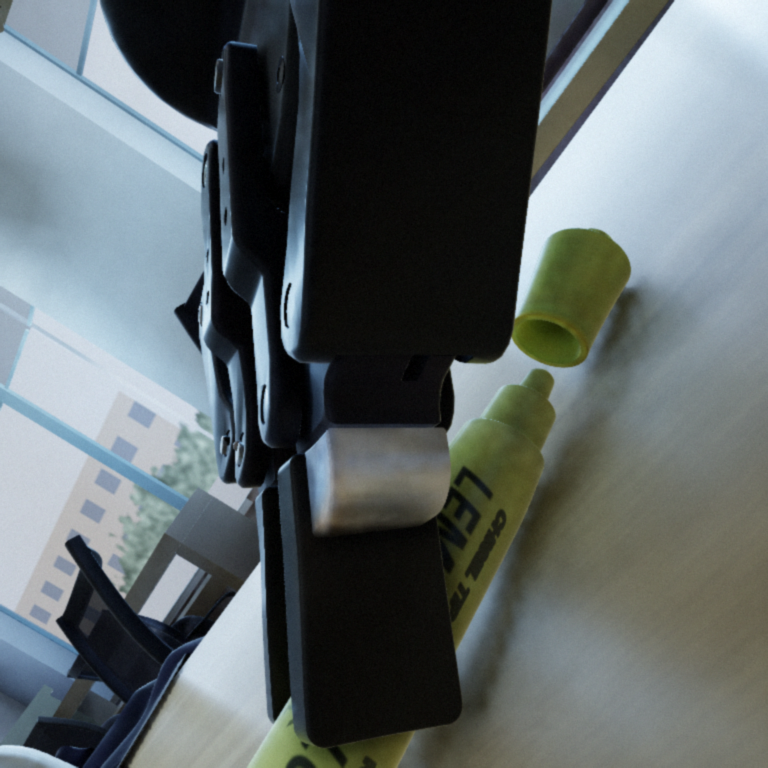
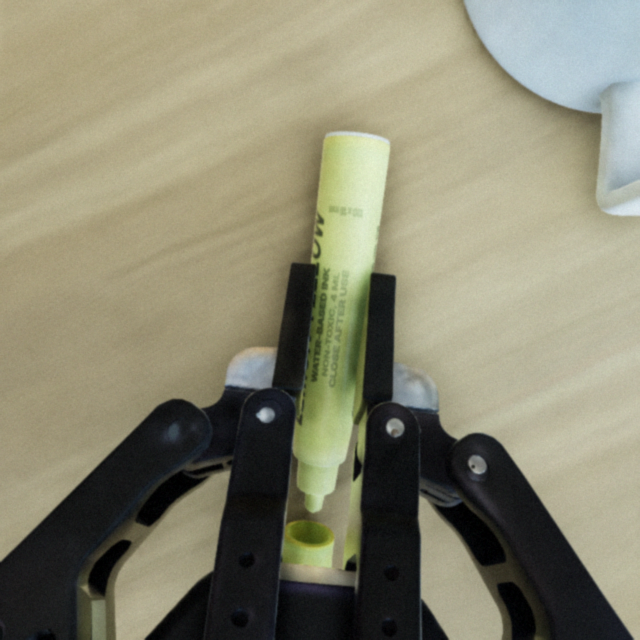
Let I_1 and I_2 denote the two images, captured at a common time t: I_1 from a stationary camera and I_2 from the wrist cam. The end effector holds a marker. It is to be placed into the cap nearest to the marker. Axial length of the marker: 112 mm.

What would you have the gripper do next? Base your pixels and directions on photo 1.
Tilt the marker's back end 4° to the right and 3° away from the viewer, pivoting on its leading end. Then push it straight in.
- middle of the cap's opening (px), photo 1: (547,342)
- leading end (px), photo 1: (546,369)
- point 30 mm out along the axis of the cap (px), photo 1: (486,471)
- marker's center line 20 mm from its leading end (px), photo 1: (500,450)
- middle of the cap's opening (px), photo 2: (309,532)
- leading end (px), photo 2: (312,512)
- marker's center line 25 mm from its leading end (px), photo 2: (321,436)
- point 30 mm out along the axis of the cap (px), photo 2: (322,438)
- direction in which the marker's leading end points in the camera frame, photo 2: [-0.11, 0.98, 0.16]
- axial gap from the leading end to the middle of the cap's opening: 5.4 mm
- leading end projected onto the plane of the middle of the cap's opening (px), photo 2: (310,529)
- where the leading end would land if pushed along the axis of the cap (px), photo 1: (556,348)
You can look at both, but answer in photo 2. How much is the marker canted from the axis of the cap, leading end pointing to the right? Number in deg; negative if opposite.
+1
